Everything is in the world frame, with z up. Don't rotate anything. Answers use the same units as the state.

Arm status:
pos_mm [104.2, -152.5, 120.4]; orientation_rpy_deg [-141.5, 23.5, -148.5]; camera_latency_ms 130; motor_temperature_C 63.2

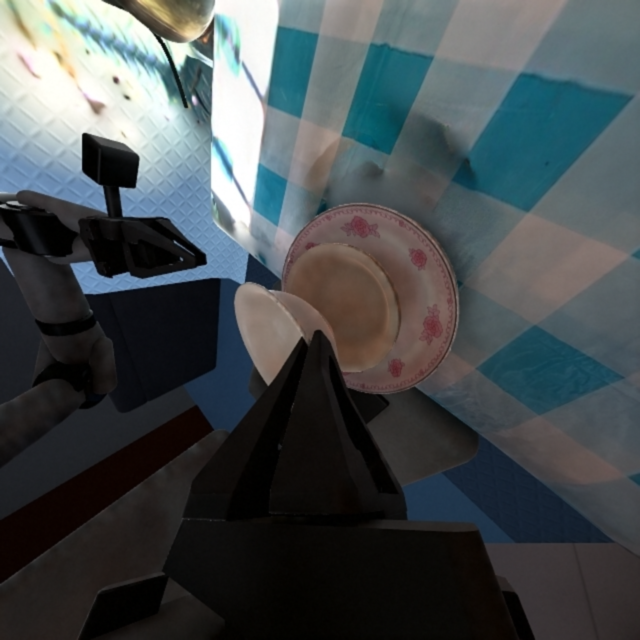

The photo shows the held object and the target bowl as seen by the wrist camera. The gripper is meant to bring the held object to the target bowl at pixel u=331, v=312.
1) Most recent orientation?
[-141.5, 23.5, -148.5]
